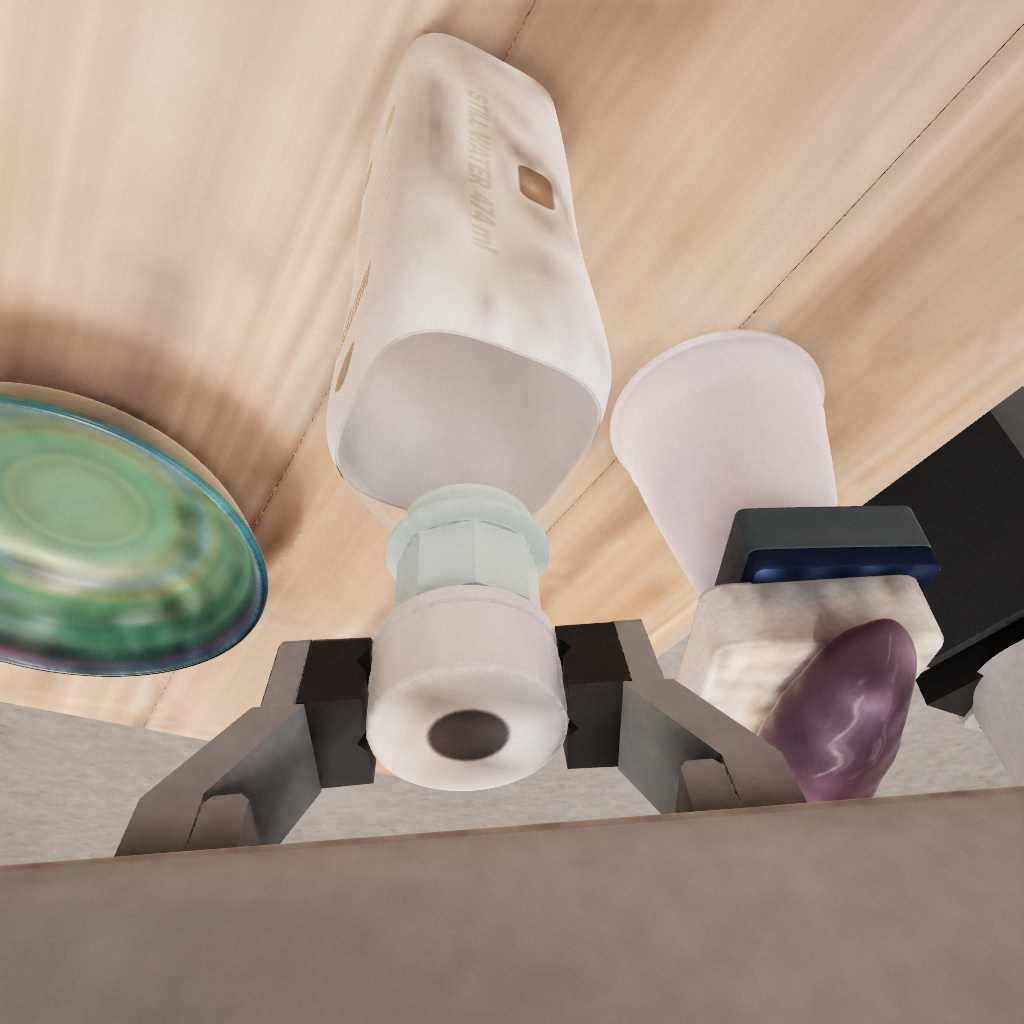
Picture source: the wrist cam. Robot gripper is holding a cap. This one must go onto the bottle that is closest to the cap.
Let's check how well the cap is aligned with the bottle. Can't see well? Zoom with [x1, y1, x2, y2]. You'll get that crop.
[330, 500, 610, 780]
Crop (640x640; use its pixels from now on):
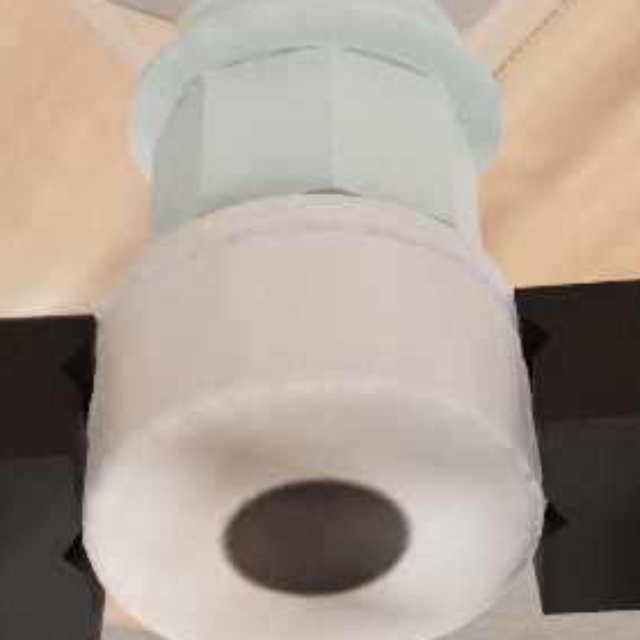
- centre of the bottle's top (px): (317, 289)
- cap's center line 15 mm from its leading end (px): (316, 510)
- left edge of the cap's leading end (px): (96, 353)
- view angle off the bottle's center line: 56.5°
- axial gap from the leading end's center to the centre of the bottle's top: 5 mm
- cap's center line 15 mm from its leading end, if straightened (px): (311, 531)
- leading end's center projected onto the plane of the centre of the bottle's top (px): (308, 286)

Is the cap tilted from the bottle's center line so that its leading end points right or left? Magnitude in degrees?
left, 1.3°

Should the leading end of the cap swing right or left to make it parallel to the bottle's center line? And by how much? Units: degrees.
right, 1.3°

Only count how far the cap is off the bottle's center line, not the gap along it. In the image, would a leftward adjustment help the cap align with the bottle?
No

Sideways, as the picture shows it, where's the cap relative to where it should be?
Too far left

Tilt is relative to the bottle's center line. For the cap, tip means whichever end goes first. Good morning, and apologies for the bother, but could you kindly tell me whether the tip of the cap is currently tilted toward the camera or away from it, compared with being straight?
Away
